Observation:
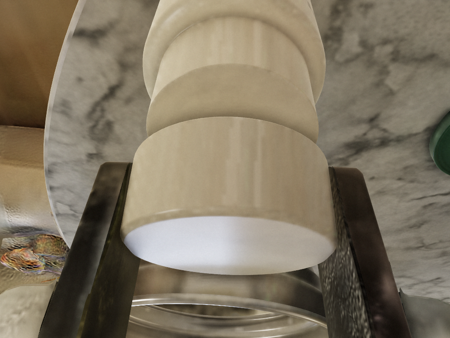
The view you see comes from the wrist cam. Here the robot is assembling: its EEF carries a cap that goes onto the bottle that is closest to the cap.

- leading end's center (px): x=230, y=176
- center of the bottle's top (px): x=232, y=140
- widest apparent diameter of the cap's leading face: 194 px
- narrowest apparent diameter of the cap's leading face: 96 px
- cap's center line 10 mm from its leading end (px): x=229, y=215
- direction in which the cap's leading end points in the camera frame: [0.03, -0.87, 0.49]
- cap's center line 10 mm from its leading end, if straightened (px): x=229, y=211
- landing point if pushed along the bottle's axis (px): x=231, y=156
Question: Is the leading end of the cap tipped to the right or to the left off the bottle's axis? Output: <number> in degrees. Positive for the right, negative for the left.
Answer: 0
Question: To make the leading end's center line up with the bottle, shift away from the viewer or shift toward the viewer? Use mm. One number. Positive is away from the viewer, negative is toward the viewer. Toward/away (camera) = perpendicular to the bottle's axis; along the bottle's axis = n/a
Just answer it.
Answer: -5.7
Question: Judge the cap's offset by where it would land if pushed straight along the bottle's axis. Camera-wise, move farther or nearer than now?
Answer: Nearer
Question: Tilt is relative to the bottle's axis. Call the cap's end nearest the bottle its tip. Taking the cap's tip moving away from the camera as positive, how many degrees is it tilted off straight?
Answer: -10°
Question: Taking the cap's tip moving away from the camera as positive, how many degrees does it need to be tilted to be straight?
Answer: 10°
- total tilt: 10°
